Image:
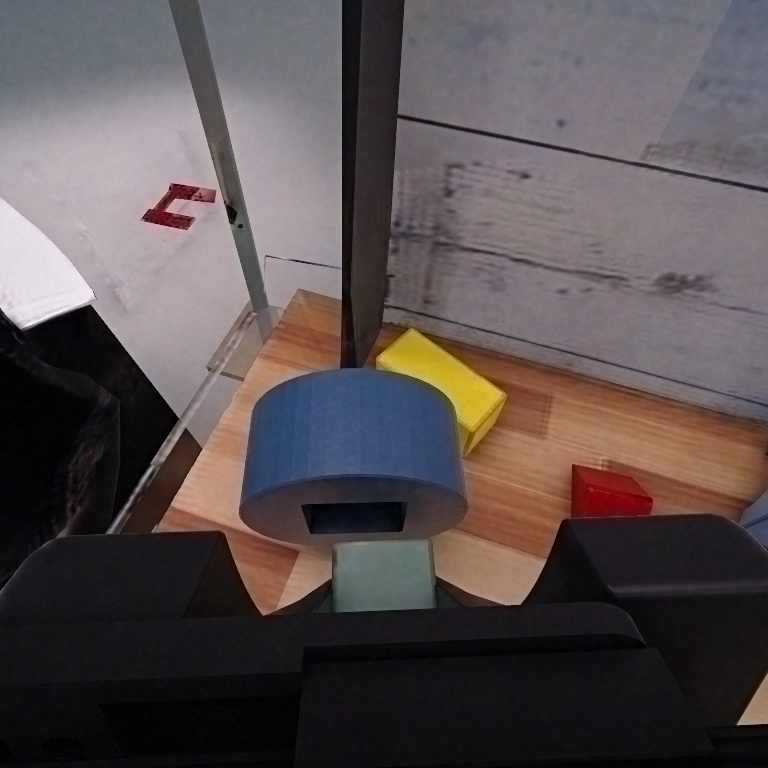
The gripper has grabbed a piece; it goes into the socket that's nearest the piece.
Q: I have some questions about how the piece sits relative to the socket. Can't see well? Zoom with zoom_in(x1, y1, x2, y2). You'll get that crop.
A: zoom_in(180, 360, 470, 650)
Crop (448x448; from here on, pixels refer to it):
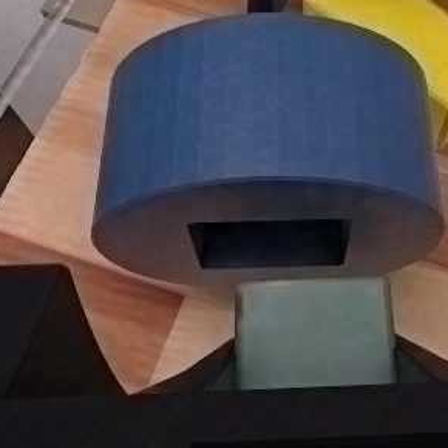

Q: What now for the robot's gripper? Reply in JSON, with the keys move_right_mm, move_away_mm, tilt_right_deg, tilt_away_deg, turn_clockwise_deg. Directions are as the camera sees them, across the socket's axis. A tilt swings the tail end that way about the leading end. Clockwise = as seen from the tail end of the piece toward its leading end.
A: {"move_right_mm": -8.1, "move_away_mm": 1.9, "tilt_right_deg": 0, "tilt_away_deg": -5, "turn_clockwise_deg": 0}

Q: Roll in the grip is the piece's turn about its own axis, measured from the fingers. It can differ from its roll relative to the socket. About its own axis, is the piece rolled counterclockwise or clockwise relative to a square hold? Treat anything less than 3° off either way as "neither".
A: neither

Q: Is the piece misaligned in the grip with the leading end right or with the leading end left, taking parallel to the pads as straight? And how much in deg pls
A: 0°
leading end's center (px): (310, 289)
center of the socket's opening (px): (271, 246)
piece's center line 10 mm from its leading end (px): (312, 341)
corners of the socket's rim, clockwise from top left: (184, 223), (353, 218), (343, 265), (201, 269)
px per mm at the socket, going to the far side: 1.4
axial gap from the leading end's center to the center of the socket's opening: 10 mm
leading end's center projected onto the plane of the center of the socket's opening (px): (308, 242)
